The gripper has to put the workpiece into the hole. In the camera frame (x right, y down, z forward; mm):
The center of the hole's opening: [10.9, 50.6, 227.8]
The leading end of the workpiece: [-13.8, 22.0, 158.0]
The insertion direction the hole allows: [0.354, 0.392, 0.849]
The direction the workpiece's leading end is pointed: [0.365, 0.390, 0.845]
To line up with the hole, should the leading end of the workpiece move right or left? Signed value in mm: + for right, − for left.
-4
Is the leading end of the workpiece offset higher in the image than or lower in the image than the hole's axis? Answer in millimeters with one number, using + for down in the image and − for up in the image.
3
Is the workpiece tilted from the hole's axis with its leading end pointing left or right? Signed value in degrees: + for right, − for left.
1
